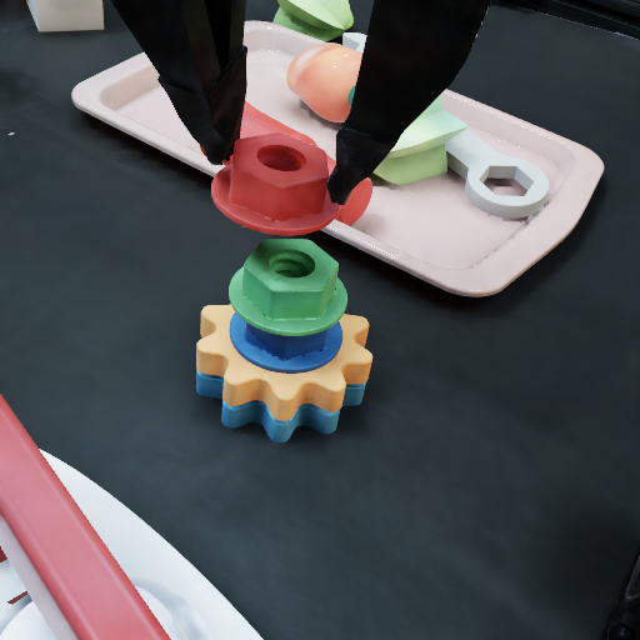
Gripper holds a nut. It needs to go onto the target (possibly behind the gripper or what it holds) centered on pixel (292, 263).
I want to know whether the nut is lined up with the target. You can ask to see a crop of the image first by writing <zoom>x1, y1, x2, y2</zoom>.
<zoom>170, 80, 400, 310</zoom>
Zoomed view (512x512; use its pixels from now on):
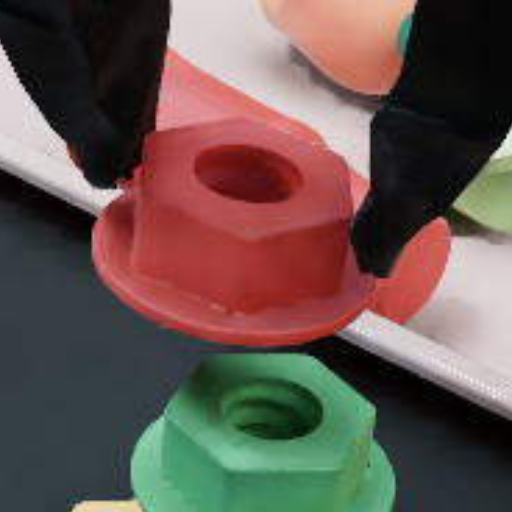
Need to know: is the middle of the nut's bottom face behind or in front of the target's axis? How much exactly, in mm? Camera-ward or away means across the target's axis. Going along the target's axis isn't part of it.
4 mm behind
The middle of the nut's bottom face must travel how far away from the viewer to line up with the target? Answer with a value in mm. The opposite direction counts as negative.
-4
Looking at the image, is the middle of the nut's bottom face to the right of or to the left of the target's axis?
Left
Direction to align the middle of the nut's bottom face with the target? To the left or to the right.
Right
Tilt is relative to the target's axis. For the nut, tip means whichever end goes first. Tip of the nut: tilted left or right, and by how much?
Left by 3°
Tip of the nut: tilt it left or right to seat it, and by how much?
Right by 3°
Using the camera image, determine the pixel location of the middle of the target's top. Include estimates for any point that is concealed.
[273, 407]
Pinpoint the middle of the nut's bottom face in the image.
[234, 264]
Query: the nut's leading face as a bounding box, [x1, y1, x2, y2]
[91, 188, 374, 349]
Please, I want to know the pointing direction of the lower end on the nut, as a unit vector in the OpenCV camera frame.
[-0.17, 0.74, 0.65]
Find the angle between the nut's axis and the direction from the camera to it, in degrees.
57
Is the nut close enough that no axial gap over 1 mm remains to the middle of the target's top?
No
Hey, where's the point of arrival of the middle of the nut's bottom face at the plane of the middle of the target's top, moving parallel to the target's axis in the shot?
[222, 382]
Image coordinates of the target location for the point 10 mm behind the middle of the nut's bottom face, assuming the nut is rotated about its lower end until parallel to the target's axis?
[241, 191]
